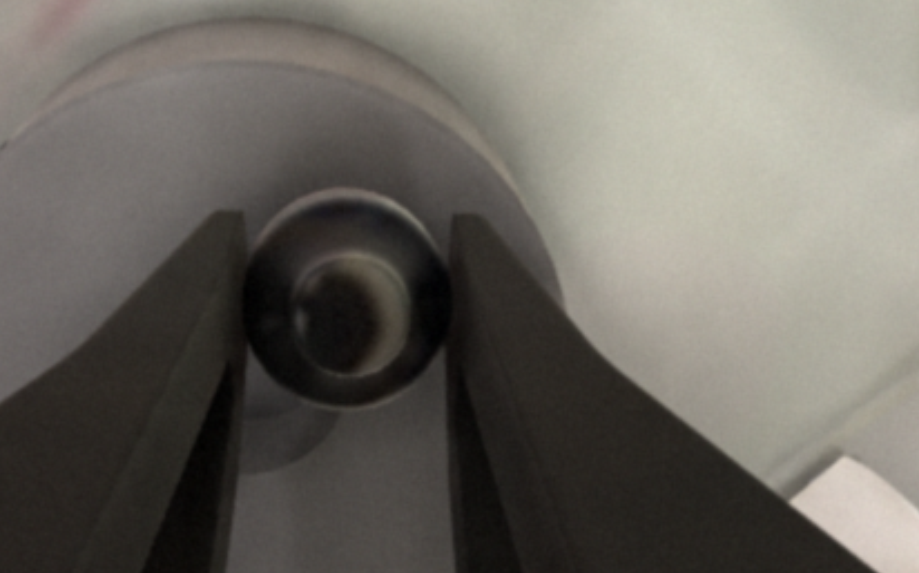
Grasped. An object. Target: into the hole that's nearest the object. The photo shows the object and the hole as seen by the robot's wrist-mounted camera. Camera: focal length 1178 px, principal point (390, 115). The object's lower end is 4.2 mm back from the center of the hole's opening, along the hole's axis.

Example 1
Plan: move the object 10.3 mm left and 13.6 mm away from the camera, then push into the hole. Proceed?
No. Swing the object's back end 19 degrees away from the camera, pivoting on its leading end. Then make that move, and slide it straight in.
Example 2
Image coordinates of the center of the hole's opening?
(244, 383)
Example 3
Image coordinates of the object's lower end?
(344, 287)
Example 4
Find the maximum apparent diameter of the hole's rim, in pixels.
207
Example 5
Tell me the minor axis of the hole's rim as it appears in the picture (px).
184
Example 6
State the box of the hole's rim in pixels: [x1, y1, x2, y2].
[140, 289, 346, 474]
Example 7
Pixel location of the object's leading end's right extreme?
(443, 290)
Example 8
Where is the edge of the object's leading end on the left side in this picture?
(244, 284)
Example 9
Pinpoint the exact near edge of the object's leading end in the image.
(348, 188)
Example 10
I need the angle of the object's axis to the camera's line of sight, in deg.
4
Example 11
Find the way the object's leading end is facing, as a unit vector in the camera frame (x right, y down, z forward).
[-0.06, 0.07, 1.00]
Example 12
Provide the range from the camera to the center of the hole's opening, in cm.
13.5 cm
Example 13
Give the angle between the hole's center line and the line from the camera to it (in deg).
28
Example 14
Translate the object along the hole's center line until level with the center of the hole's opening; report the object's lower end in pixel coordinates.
(343, 272)
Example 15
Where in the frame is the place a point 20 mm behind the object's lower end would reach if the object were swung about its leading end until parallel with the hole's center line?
(349, 378)
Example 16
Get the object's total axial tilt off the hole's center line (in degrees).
19
